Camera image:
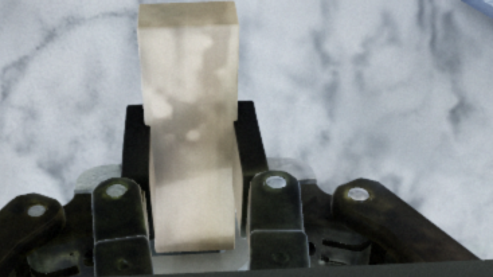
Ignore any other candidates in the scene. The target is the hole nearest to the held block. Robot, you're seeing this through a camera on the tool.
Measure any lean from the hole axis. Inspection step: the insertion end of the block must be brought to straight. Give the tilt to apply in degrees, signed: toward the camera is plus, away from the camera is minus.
5°

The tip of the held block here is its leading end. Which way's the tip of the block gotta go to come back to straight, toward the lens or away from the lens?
Toward

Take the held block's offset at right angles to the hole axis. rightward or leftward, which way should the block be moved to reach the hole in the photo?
leftward

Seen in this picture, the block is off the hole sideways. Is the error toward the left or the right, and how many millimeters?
Toward the right, 4 mm

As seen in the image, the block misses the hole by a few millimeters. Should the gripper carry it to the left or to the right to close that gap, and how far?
To the left, 4 mm
